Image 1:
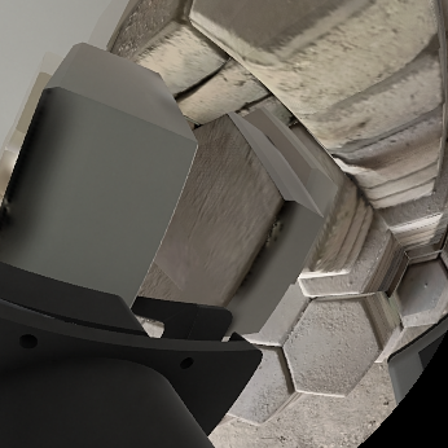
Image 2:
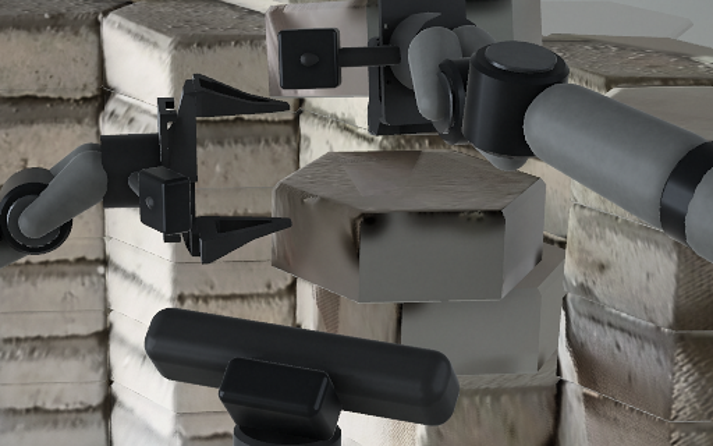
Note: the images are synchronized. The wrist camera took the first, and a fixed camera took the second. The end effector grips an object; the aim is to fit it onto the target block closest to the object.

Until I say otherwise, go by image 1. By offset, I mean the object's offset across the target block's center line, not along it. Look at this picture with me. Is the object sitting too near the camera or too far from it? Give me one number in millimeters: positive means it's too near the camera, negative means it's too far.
+11 mm
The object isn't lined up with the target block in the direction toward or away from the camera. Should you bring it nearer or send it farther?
Farther
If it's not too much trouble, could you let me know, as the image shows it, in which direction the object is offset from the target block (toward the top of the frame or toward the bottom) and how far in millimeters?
Toward the bottom of the frame, 10 mm
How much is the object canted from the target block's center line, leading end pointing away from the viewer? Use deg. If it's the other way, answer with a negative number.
-12
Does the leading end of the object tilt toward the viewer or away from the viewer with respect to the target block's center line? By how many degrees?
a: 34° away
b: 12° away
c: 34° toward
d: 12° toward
d
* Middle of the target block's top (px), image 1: (180, 220)
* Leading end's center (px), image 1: (112, 210)
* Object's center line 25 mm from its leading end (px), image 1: (82, 200)
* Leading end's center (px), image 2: (408, 90)
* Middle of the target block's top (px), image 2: (411, 179)
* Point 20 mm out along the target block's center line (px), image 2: (412, 155)
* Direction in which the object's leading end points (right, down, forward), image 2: [0.05, 0.99, 0.10]
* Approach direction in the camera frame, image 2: [-0.03, 0.96, 0.28]
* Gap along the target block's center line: 77 mm
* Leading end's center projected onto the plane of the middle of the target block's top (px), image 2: (405, 183)
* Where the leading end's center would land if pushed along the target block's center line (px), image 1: (183, 232)
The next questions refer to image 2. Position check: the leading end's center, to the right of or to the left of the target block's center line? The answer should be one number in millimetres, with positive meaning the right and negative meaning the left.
-5
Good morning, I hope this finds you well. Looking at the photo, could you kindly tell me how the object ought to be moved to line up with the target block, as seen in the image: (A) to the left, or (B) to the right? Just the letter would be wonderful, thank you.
B
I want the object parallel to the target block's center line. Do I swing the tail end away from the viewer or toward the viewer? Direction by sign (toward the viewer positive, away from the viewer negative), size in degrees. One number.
11
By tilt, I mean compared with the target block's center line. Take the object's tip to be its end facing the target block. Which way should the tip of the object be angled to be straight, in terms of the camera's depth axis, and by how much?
Away from the camera, 11°
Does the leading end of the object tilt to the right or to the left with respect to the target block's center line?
Right
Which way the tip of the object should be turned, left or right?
It should be turned to the left.
